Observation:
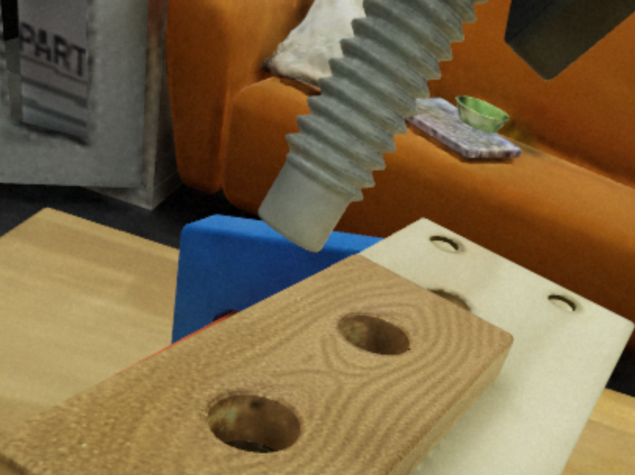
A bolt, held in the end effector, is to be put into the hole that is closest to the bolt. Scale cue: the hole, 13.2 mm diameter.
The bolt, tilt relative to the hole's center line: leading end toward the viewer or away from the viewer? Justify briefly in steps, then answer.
If it were straight, the bolt would be seen about 65° from end-on
It's seen about 82° from end-on
Its back end leans 82 - 65 = 17° away from the viewer, so its leading end points toward the viewer
Answer: toward
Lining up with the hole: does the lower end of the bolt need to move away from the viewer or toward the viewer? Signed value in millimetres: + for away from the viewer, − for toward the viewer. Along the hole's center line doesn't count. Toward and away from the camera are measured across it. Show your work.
Leading end at (287, 234), hole at (255, 420)
Gap along the axis ≈ 29.6 mm
Pushed straight in, it lands at (253, 418)
Its miss has a component of 1.7 px away from the viewer
Scale that way ≈ 4.31 px/mm
Offset = 1.7 / 4.31 = 0.4 mm
Answer: -0.4
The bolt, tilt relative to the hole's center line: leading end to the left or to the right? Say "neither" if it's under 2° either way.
left
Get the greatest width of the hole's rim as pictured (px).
95 px
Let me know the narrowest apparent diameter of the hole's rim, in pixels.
57 px
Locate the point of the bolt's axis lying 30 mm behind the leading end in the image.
(422, 7)
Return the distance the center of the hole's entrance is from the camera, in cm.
11.1 cm
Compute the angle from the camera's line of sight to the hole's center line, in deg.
51°
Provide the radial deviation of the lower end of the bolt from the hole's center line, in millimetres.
0.5 mm
